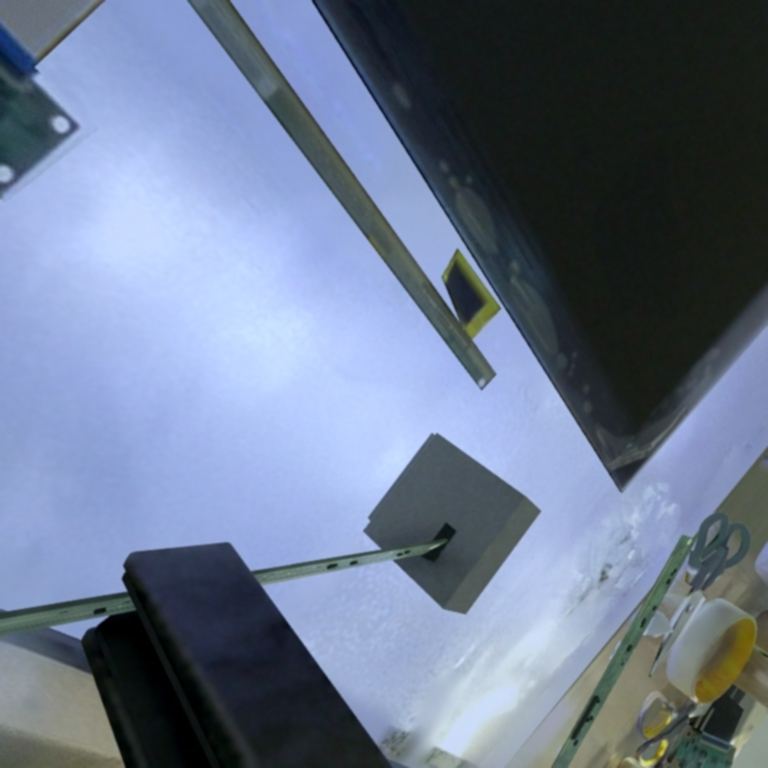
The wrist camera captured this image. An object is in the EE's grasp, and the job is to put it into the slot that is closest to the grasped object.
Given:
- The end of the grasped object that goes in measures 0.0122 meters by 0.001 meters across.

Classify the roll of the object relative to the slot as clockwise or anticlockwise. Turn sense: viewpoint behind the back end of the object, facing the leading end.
Clockwise

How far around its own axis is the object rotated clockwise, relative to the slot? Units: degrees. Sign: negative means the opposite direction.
30
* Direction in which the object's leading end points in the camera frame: [0.59, 0.13, 0.80]
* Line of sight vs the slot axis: 24°

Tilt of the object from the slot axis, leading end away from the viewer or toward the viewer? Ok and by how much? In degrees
Toward, 2°

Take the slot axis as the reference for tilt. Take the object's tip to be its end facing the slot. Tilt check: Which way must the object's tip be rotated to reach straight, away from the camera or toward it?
The tip must be rotated 2° away from the camera.
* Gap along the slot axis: 3.8 mm
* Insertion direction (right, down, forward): [0.45, 0.40, 0.80]
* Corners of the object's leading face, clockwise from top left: (422, 551), (446, 538), (447, 541), (423, 553)
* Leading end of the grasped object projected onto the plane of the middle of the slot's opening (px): (438, 548)

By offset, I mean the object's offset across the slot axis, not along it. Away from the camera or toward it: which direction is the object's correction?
Away from the camera.

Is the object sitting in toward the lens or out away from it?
in
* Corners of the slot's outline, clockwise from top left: (445, 521), (456, 531), (430, 566), (420, 556)

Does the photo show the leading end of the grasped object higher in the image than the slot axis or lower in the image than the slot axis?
Lower

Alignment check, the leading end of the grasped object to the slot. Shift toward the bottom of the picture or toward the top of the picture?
Up

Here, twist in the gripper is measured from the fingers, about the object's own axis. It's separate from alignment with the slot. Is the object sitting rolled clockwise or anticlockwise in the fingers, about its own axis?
Clockwise

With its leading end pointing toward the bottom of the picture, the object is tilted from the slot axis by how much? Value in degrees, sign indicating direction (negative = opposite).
-17

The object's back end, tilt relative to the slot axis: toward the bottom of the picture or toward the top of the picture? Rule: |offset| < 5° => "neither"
Down
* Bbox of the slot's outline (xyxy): [420, 521, 456, 566]
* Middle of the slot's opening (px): (438, 543)
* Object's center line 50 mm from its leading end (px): (353, 561)
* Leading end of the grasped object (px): (434, 546)
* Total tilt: 17°
